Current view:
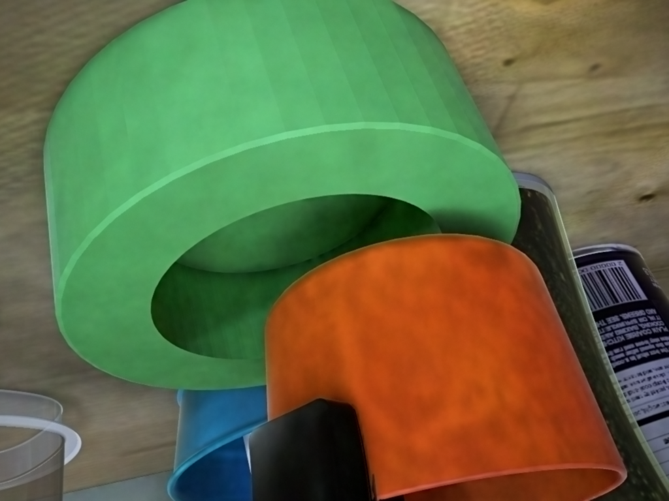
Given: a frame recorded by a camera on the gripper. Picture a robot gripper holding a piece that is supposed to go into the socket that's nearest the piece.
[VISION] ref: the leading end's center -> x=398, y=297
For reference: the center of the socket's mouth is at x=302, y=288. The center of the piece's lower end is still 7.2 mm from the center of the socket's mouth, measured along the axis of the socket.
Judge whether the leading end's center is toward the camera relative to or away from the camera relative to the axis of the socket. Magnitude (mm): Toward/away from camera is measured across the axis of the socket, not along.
Away, 6 mm
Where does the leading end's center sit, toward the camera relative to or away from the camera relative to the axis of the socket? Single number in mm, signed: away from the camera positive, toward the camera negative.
6
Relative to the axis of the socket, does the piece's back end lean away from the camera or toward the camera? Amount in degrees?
Away, 1 degree
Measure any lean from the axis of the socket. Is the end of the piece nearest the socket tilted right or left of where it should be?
right
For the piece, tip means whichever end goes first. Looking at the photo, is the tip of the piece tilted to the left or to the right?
To the right.
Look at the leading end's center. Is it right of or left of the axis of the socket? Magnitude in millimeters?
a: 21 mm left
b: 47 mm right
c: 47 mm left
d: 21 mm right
d
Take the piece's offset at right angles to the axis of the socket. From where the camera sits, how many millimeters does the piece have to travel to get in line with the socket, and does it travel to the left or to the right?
21 mm, to the left
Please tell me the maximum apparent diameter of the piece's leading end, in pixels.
259 px
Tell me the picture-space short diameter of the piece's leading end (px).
111 px
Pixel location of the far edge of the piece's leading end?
x=408, y=343
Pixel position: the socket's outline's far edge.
x=328, y=344
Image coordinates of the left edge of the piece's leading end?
x=274, y=324
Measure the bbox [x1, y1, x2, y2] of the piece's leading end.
[271, 228, 526, 349]
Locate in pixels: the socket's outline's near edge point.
x=265, y=209
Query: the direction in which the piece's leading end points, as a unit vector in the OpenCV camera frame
[-0.16, -0.86, 0.49]
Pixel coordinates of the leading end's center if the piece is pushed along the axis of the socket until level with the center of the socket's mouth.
x=389, y=272
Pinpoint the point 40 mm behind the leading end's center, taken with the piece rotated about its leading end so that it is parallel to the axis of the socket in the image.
x=459, y=457
